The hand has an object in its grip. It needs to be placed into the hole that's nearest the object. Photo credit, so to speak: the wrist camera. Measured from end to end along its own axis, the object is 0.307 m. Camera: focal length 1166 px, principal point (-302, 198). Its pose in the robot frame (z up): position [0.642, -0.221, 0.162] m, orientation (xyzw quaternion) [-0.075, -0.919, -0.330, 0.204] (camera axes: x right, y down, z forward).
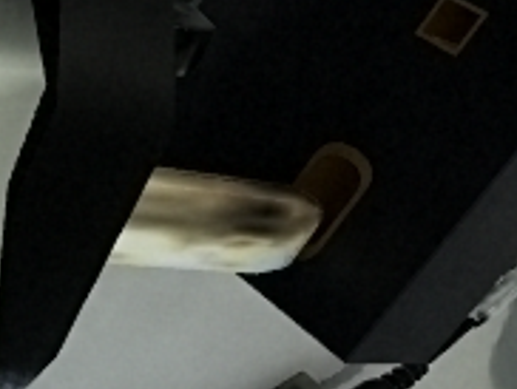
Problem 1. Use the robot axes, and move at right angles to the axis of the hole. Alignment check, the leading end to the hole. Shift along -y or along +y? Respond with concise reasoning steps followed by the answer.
Move toward the bottom of the picture ≈ -6.7 mm, along [0.38, 0.80, 0.47]
Move to the far side ≈ -2.5 mm, along [0.20, 0.43, -0.88]
y: -6.7 × 0.8 + -2.5 × 0.43 = -6.4 mm
=> -y
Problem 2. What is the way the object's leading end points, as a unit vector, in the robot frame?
[-0.92, 0.39, 0.06]
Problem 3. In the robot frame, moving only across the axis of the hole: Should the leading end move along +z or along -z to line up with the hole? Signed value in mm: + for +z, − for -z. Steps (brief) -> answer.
Move toward the bottom of the picture ≈ -6.7 mm, along [0.38, 0.80, 0.47]
Move to the far side ≈ -2.5 mm, along [0.20, 0.43, -0.88]
z: -6.7 × 0.47 + -2.5 × -0.88 = -0.9 mm
=> -0.9
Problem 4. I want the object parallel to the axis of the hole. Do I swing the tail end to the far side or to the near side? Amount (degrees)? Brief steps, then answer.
Leading end at (297, 232)
30 mm back along its center line: (203, 221)
If it were straight, that would be at (213, 221)
The difference has a component of 10.0 px to the far side
At about 4.82 px/mm, that's 10.0 / 4.82 = 2.1 mm
Its tail end leans asin(2.1 / 30) = 4° that way, so its leading end points to the near side
=> Near side, 4°
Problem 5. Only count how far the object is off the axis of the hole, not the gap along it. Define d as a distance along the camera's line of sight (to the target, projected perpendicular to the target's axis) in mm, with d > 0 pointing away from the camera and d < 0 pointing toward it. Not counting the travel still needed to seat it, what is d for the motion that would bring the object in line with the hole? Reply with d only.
-2.5
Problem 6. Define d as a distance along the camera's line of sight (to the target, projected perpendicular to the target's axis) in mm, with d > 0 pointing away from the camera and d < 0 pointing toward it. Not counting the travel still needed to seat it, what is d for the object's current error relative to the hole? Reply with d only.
2.5
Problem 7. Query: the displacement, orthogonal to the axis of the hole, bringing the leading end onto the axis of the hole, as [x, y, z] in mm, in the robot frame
[-3.0, -6.4, -1.0]
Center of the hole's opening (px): (317, 201)
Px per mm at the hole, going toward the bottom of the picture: 4.9
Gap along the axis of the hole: 1.0 mm
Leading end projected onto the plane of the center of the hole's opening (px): (299, 232)
